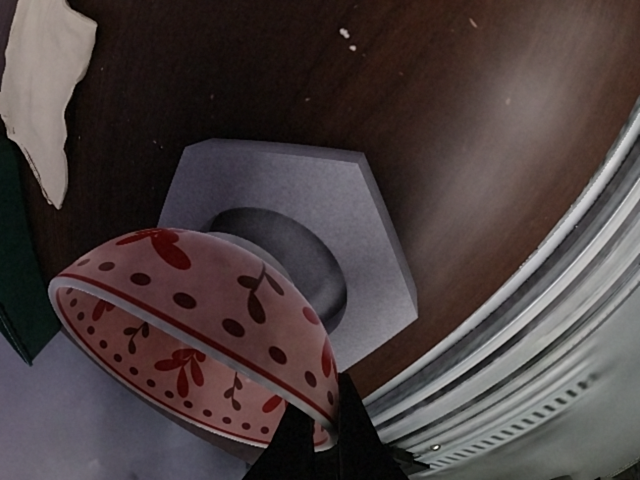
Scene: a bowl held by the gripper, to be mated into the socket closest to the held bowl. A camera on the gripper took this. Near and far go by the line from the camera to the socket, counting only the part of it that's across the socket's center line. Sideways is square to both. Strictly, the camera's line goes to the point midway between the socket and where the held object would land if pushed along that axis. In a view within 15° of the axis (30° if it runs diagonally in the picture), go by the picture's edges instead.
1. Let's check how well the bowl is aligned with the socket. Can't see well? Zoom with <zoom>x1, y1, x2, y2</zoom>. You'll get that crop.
<zoom>80, 140, 400, 460</zoom>
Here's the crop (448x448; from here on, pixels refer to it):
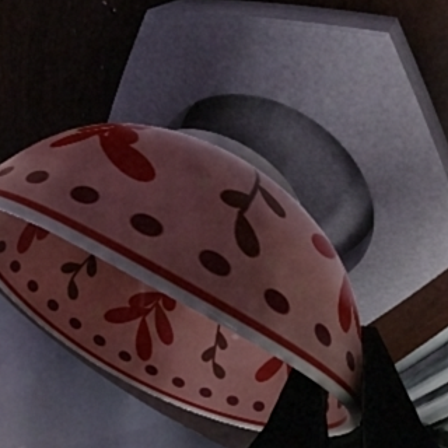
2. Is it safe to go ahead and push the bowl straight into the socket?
Not yet. Tilt the bowl's rear end 7° left and 9° towards the camera, pivoting on its leading end. Move the bowl 11 mm right. Then push it straight in.
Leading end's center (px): (218, 198)
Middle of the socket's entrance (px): (255, 206)
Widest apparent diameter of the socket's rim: 235 px
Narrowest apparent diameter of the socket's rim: 173 px
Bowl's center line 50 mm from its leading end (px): (146, 335)
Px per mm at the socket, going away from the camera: 2.2
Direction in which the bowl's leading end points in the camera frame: [0.22, -0.62, 0.75]
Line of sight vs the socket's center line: 44°
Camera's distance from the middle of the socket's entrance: 14.1 cm
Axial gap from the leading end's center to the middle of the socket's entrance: 7 mm
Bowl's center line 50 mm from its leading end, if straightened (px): (130, 313)
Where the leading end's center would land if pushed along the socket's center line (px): (228, 186)
